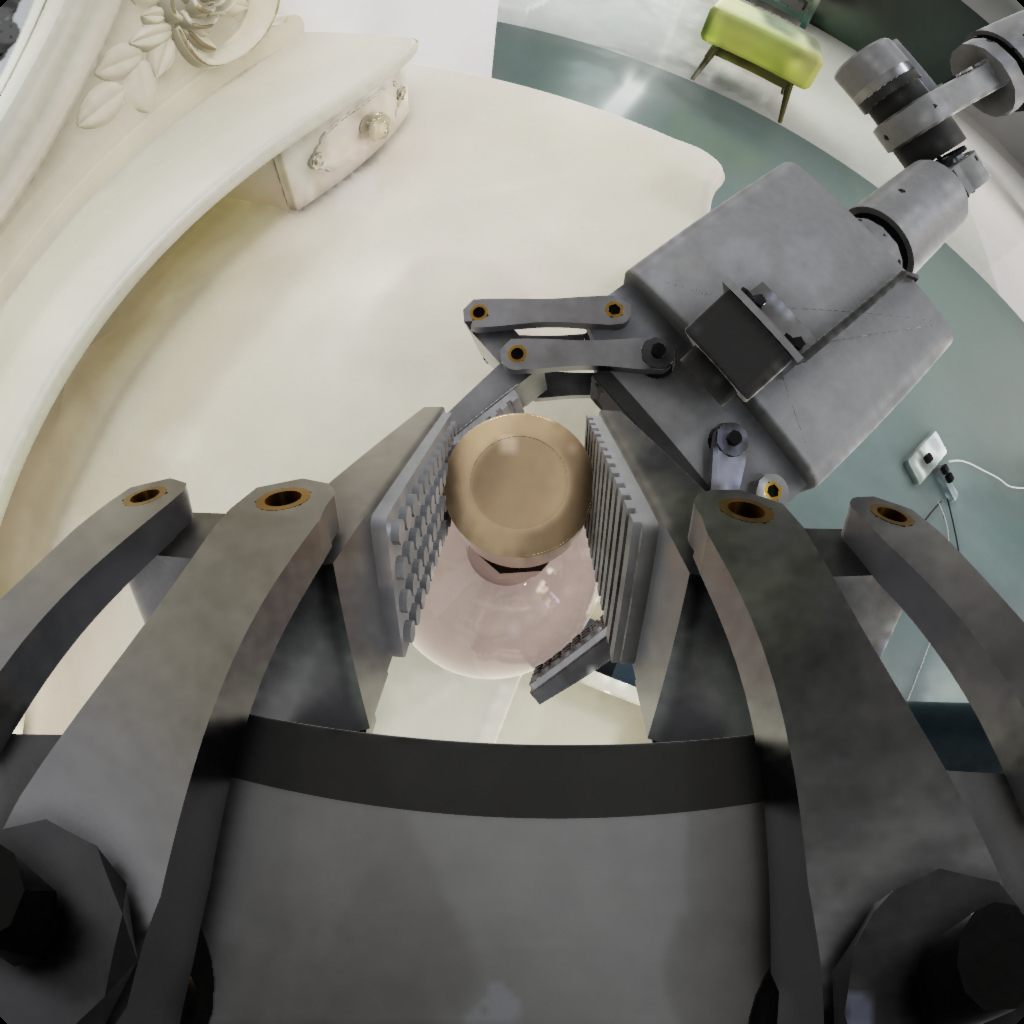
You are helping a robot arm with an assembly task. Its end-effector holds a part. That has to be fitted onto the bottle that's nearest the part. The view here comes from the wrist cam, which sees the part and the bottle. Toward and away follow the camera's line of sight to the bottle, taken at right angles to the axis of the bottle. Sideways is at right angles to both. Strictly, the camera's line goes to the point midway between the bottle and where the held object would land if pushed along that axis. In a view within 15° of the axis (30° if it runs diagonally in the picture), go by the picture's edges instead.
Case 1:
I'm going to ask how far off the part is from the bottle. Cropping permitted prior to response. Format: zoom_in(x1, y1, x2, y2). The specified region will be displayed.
zoom_in(440, 400, 650, 610)
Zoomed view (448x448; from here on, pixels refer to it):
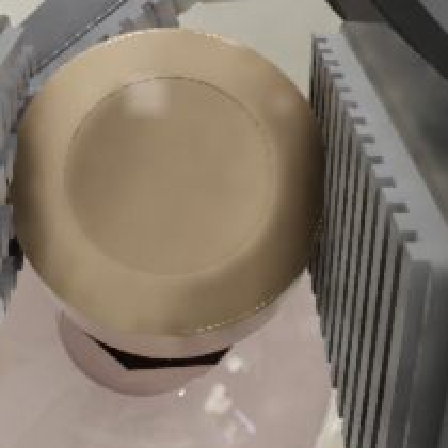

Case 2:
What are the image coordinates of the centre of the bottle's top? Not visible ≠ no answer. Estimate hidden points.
[165, 262]

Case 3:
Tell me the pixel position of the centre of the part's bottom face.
[170, 216]

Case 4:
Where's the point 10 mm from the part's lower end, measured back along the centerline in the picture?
[169, 188]

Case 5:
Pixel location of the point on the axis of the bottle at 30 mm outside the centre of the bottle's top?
[207, 172]

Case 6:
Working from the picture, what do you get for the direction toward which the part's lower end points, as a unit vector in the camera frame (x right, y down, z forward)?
[0.03, 0.24, 0.97]

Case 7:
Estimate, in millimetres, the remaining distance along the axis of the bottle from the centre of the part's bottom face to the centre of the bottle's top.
Hard to tell from nearly end-on: about 0 to 11 mm. A look from the side would settle it.

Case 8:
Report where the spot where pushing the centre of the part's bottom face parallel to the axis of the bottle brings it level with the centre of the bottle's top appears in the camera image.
[165, 229]

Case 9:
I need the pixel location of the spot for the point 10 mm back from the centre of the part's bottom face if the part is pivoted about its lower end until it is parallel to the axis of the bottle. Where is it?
[183, 186]

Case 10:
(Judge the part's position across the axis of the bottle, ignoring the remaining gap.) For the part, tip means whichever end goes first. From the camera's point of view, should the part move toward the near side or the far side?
Toward the near side.

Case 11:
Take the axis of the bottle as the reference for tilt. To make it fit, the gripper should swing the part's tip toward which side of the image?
Left

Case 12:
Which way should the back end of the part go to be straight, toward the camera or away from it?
Away from the camera, by 4°.

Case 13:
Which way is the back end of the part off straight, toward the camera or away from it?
Toward the camera, by 4°.

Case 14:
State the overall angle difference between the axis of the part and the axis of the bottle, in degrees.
7
